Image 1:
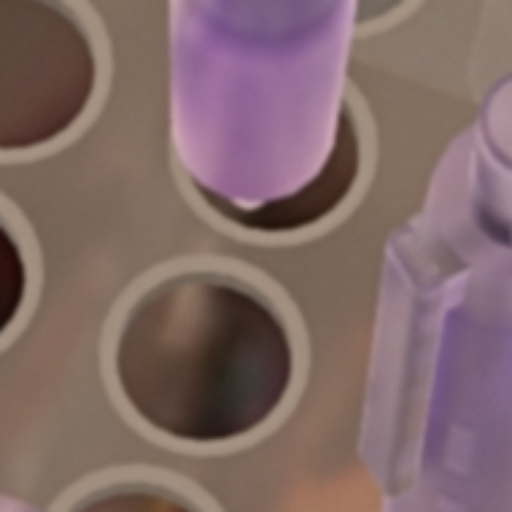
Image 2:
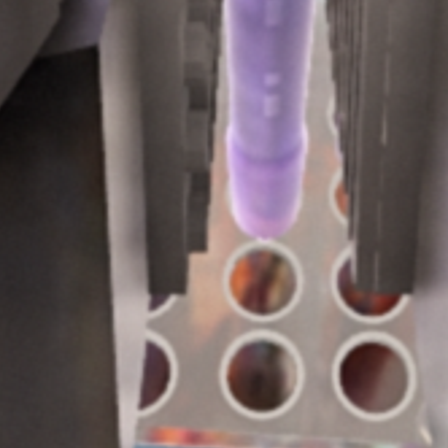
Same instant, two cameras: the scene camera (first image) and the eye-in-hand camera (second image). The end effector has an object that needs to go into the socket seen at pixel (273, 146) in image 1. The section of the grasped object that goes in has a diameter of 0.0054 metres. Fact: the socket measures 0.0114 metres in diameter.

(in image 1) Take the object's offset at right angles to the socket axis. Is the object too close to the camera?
Yes.

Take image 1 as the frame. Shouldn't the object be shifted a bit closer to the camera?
No

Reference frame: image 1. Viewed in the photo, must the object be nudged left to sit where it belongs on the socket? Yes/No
No

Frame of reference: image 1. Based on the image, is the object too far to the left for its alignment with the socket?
Yes

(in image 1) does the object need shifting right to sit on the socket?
yes
